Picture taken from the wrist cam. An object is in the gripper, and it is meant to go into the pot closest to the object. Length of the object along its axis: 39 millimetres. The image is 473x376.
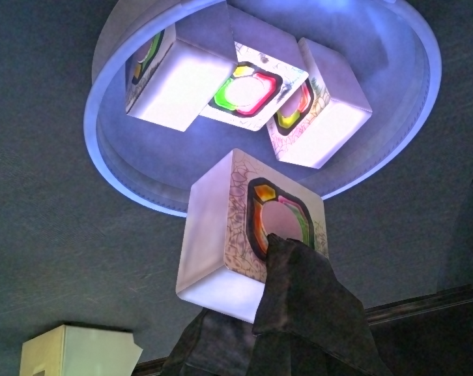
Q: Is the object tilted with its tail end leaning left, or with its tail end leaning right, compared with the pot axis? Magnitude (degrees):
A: left, 10 degrees
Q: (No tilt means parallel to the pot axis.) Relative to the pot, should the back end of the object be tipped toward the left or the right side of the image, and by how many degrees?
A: Toward the right side, 10 degrees
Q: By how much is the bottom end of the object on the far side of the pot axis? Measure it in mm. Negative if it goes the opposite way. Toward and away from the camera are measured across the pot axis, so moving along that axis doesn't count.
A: -2.2
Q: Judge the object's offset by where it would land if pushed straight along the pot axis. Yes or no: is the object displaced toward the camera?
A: Yes
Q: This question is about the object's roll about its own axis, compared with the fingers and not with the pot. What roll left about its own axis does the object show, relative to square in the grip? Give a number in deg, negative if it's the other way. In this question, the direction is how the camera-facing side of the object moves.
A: -1
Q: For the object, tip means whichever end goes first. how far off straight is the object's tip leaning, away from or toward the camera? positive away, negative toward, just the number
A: +9°
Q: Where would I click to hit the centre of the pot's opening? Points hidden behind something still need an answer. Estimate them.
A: (265, 137)
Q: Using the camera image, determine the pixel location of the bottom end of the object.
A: (258, 189)
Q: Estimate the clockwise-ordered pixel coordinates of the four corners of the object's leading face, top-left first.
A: (192, 182), (233, 145), (322, 197), (278, 225)
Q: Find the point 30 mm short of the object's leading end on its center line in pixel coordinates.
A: (256, 274)
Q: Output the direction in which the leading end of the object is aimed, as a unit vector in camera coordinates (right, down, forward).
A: [0.04, -0.78, 0.63]
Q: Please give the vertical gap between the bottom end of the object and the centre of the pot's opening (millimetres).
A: 21.5 mm
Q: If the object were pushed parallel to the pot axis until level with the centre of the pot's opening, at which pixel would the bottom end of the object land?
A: (247, 138)
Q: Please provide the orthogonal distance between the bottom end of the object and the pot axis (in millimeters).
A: 6.6 mm
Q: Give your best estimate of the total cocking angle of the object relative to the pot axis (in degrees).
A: 14 degrees
